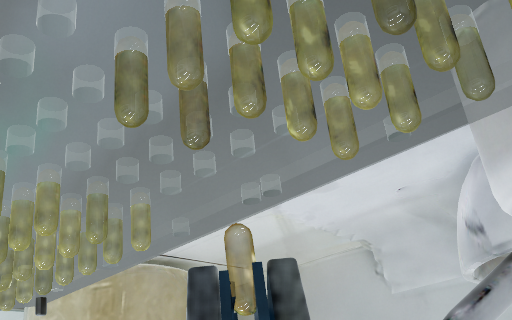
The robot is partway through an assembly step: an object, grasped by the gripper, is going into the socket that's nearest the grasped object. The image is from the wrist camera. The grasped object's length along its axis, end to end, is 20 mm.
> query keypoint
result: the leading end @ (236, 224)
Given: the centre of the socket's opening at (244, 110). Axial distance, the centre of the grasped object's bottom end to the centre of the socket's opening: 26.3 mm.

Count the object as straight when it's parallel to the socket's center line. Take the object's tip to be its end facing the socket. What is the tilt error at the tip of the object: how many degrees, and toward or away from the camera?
4.9° away from the camera
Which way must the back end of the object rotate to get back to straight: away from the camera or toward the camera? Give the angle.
Away from the camera, 4.9°
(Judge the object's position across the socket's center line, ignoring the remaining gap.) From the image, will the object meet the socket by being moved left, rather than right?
No
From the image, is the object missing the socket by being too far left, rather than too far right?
Yes
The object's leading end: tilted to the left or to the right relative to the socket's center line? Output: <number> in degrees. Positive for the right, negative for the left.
-1.8
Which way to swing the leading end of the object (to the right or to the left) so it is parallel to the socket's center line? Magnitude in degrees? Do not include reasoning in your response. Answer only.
right, 1.8 degrees
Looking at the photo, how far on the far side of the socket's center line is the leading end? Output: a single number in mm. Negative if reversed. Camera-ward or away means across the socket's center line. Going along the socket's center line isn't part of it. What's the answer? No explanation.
+3
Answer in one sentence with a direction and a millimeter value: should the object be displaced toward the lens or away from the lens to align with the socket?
It should be displaced 3 mm toward the lens.
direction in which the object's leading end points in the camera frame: [-0.13, -0.85, 0.50]
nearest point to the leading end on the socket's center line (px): (255, 217)
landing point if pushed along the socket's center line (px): (226, 118)
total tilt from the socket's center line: 5.2 degrees
